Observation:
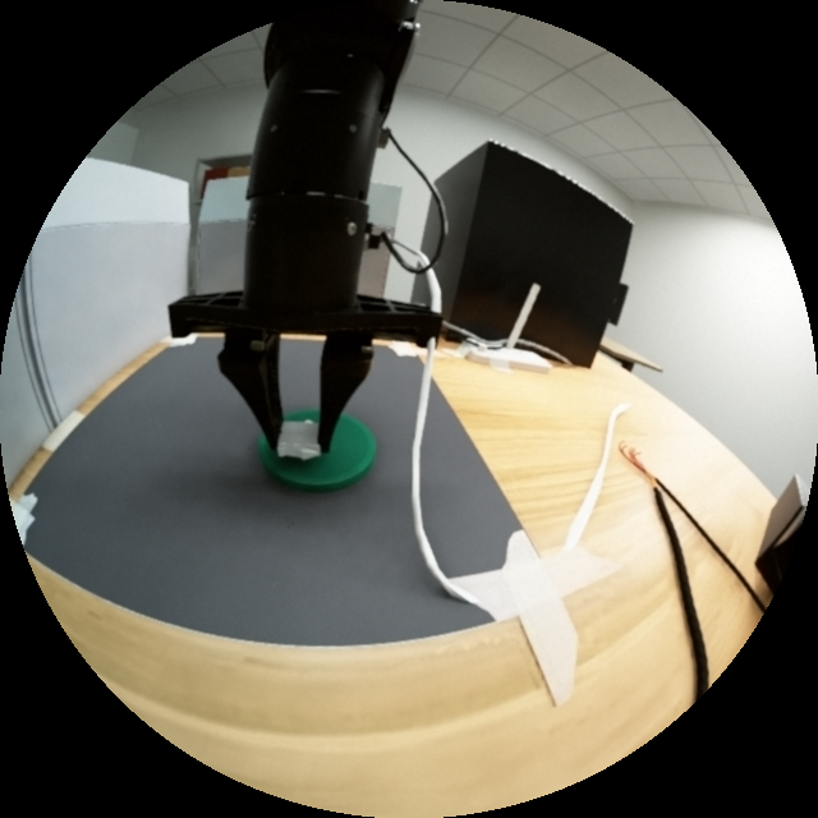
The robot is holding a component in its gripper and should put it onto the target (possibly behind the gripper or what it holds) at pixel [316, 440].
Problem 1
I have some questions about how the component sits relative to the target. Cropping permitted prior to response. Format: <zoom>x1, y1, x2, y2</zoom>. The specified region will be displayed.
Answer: <zoom>170, 370, 430, 630</zoom>
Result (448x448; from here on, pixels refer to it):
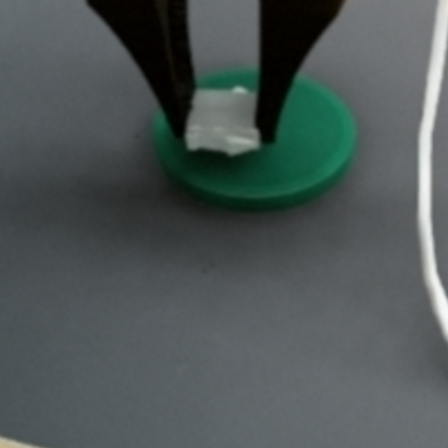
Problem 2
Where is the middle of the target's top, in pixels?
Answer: (253, 122)
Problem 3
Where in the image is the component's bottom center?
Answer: (226, 127)
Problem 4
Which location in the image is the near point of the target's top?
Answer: (260, 197)
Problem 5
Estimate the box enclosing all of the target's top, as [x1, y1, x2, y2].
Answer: [152, 68, 355, 197]
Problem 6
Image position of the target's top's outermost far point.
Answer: (250, 68)
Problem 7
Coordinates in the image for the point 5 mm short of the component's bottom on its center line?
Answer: (226, 117)
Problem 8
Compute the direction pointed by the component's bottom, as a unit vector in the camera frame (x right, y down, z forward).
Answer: [-0.19, 0.82, 0.54]
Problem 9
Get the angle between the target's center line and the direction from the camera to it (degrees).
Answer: 52 degrees
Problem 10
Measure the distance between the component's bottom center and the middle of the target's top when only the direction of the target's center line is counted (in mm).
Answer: 10.4 mm
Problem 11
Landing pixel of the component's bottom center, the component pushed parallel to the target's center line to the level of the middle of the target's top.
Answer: (228, 148)
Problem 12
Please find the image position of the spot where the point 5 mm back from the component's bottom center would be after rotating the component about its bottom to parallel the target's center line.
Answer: (226, 116)
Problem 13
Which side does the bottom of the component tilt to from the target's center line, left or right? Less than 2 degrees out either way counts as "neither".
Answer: neither
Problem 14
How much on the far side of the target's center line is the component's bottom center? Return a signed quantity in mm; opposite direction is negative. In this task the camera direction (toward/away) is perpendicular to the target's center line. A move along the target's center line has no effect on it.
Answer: -15.9
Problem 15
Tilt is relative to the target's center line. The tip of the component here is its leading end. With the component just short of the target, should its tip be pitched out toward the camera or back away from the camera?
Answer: Out toward the camera
